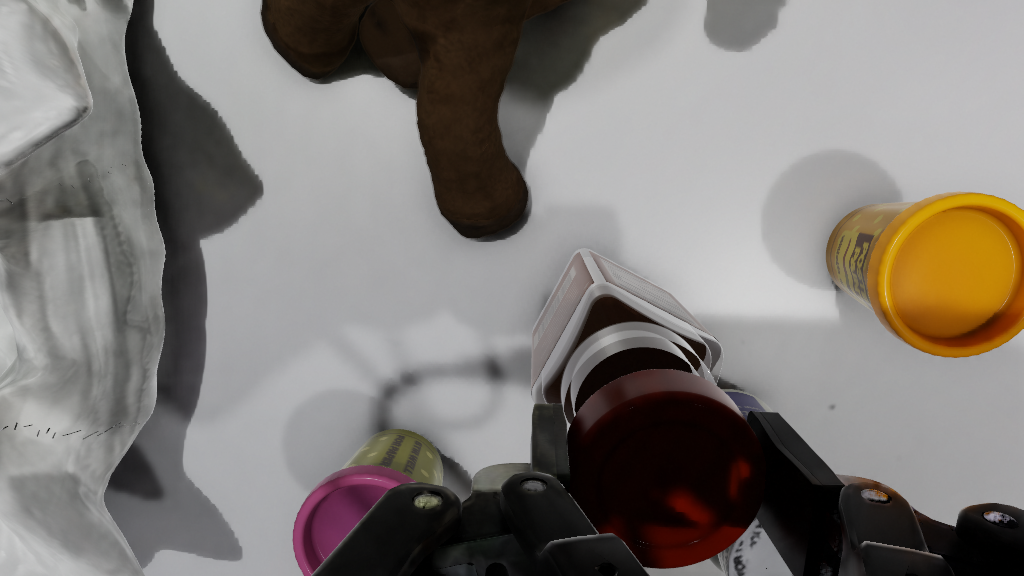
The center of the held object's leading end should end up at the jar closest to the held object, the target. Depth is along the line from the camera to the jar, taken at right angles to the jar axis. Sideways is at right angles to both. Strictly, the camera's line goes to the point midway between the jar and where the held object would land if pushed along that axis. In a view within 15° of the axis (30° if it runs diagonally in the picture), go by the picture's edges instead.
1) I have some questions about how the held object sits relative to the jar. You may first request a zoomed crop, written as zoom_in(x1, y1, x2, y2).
zoom_in(460, 166, 870, 576)
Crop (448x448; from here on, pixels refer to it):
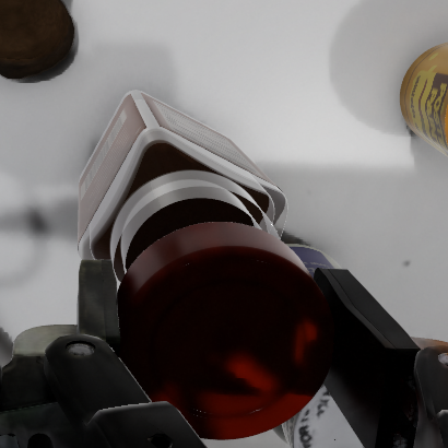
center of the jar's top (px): x=198, y=269
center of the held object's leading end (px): x=214, y=315
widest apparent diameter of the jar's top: 173 px
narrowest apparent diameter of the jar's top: 161 px
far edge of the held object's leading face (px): x=247, y=397
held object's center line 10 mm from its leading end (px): x=223, y=339
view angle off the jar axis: 22.7 degrees
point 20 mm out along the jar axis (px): x=214, y=307
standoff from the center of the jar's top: 5 mm
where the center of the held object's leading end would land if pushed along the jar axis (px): x=210, y=306
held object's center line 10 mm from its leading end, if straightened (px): x=222, y=336
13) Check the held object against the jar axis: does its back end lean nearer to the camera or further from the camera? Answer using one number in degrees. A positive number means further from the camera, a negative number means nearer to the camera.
4.6
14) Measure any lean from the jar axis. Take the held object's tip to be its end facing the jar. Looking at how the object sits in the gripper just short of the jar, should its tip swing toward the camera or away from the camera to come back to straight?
Its tip should swing 4.6° away from the camera.
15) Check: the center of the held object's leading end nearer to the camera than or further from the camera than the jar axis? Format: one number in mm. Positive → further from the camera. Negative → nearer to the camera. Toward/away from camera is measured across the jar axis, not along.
9
